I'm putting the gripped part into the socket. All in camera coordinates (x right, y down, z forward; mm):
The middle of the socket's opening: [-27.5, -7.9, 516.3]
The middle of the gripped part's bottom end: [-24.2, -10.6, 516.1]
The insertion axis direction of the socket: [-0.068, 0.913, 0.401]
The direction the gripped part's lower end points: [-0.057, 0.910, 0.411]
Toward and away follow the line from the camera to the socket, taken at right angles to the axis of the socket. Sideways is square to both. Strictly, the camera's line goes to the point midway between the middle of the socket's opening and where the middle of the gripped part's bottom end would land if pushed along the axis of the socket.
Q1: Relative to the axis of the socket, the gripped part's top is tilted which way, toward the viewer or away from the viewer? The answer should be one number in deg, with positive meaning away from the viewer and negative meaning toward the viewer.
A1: -1
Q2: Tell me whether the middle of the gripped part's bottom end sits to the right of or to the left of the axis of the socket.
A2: right
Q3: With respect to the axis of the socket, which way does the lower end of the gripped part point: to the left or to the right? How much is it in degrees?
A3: right, 1 deg
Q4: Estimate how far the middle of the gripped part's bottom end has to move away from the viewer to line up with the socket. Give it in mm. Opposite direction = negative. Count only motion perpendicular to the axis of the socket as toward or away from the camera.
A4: -0.9
